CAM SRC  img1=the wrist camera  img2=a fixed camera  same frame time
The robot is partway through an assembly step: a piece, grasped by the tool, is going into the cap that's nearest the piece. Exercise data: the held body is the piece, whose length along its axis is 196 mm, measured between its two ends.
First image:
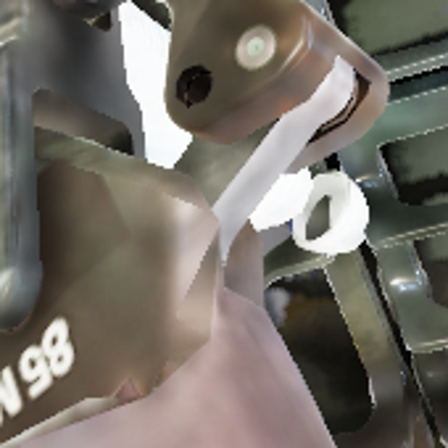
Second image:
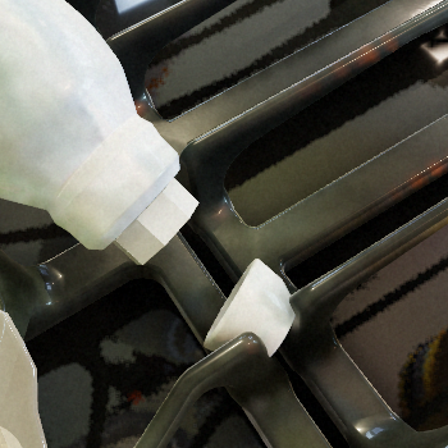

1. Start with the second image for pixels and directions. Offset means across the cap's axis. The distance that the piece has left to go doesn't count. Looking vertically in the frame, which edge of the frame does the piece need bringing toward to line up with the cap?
The bottom edge
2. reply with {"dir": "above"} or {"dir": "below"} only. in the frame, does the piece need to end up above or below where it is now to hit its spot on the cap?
{"dir": "below"}
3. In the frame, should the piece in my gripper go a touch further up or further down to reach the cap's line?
down
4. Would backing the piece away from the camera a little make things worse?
No
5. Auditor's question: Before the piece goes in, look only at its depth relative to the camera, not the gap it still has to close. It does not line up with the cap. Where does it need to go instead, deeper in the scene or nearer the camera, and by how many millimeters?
Deeper in the scene, 9.1 mm
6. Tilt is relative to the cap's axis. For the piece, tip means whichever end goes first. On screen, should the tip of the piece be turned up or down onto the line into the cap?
up
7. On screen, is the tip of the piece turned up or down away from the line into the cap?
down
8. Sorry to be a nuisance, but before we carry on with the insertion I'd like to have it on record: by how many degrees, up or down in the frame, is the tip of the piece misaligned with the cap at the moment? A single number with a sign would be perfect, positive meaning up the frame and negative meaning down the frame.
-12°
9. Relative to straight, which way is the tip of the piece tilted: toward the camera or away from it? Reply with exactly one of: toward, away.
away
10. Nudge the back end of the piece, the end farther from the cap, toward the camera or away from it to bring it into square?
Away from it
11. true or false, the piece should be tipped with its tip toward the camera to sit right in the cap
true
